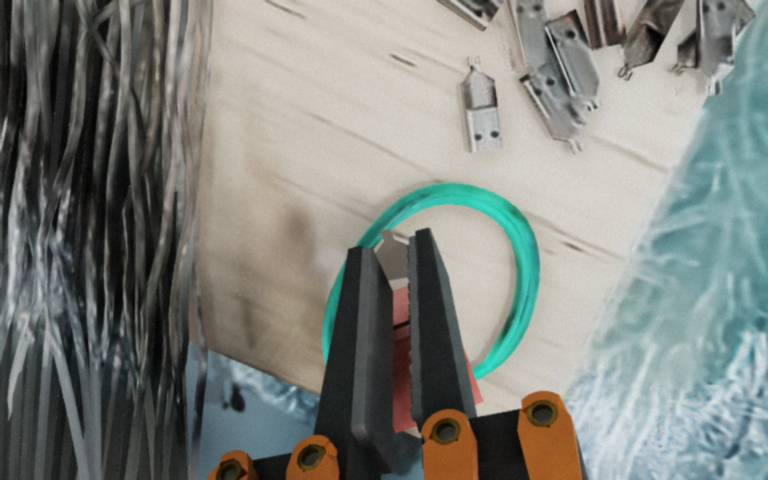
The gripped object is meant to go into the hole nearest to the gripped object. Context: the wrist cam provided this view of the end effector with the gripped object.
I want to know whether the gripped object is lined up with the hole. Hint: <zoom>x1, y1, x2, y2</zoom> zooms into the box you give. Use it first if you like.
<zoom>340, 200, 520, 380</zoom>
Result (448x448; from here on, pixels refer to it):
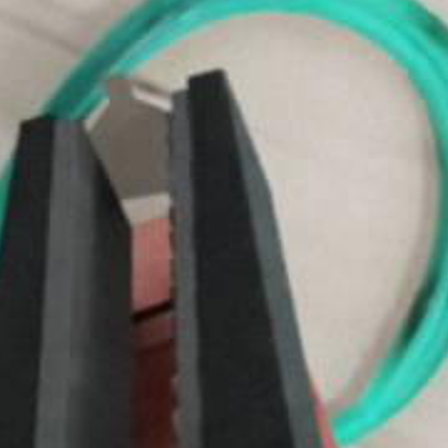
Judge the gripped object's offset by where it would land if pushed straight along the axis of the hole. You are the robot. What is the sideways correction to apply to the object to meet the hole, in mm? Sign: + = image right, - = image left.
-2.3 mm
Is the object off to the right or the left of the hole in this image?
The right
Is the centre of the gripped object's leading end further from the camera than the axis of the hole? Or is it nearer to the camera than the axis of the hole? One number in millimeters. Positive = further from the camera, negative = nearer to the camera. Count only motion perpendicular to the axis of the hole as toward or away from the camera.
-2.0
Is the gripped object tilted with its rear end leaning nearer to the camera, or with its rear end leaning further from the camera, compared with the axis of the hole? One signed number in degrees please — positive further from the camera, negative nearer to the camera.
-25
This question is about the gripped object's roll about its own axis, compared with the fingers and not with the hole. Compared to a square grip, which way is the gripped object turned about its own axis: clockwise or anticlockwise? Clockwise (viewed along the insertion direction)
Clockwise
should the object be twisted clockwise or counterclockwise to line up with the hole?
counterclockwise
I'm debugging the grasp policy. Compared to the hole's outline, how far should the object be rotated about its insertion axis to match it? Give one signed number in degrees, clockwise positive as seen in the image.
-18°
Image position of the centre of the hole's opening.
x=178, y=302
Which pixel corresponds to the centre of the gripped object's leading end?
x=160, y=202
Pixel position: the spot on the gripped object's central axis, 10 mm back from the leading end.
x=134, y=141
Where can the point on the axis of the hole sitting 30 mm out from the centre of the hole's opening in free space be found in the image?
x=94, y=80
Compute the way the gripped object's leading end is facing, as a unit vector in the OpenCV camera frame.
[0.33, 0.77, 0.55]
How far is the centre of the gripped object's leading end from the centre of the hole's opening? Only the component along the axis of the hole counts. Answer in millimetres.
13.2 mm
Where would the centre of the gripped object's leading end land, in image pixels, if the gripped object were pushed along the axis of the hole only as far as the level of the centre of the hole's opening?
x=196, y=299
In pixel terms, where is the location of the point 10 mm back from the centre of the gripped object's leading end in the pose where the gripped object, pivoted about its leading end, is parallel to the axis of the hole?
x=132, y=127
